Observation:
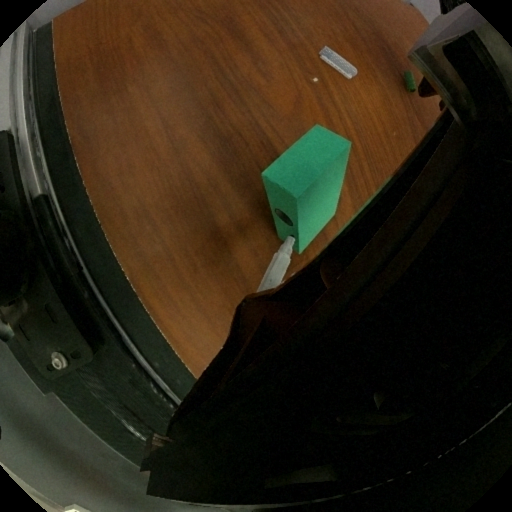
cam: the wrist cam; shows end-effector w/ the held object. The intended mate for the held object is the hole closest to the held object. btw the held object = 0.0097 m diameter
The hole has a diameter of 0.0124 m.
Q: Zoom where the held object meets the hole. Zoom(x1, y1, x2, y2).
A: zoom(240, 210, 340, 310)
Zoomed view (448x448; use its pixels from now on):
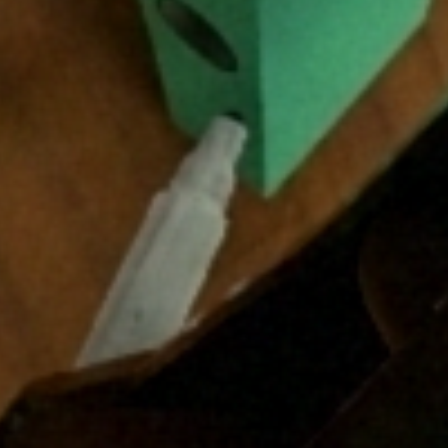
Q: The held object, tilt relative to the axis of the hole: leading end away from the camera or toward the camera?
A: Away
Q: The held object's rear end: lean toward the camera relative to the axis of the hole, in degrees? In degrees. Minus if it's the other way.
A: 12
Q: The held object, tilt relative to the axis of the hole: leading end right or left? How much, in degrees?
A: Left, 16°
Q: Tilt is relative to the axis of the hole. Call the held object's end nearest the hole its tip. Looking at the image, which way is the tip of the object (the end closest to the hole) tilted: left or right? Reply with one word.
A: left
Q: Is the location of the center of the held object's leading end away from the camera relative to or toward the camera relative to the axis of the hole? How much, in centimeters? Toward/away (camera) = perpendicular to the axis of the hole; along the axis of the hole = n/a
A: Away, 0.60 cm
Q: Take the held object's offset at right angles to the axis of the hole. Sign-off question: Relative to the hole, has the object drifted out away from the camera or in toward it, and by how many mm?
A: Out away from the camera, 6.0 mm
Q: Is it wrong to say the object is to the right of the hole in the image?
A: No
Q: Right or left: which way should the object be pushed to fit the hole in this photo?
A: It should be pushed to the left.
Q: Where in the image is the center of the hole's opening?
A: (196, 33)
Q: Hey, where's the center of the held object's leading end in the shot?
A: (236, 112)
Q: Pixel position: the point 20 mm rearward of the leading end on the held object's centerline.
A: (176, 243)
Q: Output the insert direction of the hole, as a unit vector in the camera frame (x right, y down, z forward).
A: [0.68, -0.73, 0.09]
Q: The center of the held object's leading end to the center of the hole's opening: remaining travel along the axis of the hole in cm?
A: 0.24 cm
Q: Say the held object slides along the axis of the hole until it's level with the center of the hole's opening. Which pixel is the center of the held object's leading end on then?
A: (248, 98)
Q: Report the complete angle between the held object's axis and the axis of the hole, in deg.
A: 20°
